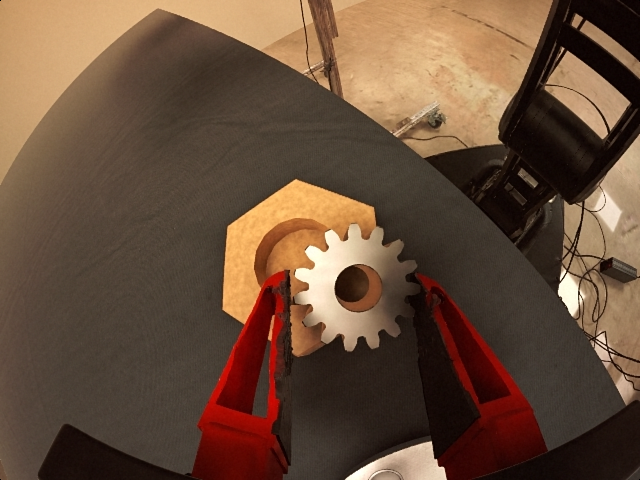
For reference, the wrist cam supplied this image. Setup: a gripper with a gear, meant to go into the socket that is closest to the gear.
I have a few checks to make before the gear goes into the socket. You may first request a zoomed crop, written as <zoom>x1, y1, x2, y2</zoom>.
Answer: <zoom>210, 120, 530, 440</zoom>
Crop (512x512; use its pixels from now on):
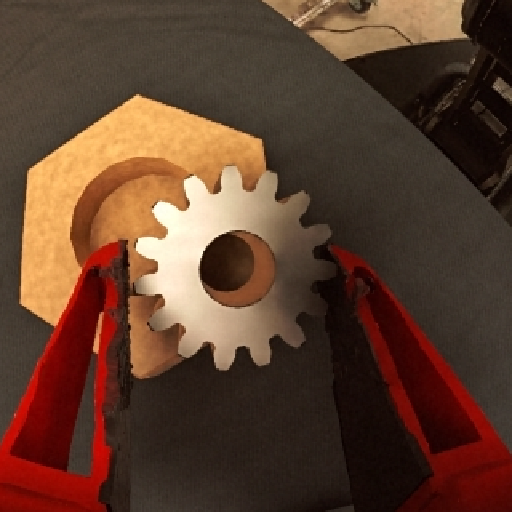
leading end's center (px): [225, 262]
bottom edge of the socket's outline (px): [135, 296]
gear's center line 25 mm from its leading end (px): [237, 269]
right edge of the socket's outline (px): [210, 219]
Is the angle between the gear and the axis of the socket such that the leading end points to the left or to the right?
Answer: left
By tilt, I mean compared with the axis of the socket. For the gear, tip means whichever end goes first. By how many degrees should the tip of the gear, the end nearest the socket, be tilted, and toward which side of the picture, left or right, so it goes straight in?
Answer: 10° to the right
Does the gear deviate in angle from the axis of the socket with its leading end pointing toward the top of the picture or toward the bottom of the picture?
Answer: up
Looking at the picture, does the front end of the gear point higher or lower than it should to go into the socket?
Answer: higher
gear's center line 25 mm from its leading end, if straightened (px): [213, 240]
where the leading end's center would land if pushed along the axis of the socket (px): [228, 268]
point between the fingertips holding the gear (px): [229, 257]
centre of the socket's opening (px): [137, 223]
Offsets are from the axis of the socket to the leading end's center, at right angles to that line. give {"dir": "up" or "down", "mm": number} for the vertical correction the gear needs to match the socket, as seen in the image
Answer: {"dir": "up", "mm": 14}
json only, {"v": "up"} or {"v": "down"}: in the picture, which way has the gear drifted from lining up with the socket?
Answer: {"v": "down"}
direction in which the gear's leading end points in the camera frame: [0.02, 0.11, 0.99]
